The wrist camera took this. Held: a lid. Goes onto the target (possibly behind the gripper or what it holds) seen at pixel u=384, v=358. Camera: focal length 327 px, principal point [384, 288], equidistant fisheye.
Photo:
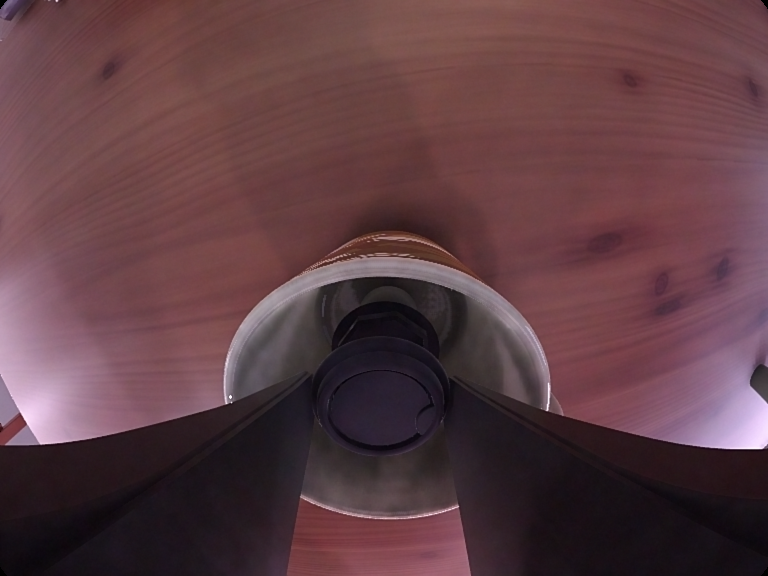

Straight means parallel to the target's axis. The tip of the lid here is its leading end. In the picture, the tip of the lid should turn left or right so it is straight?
right
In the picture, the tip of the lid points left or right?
left
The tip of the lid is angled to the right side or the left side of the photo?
It is angled to the left side.
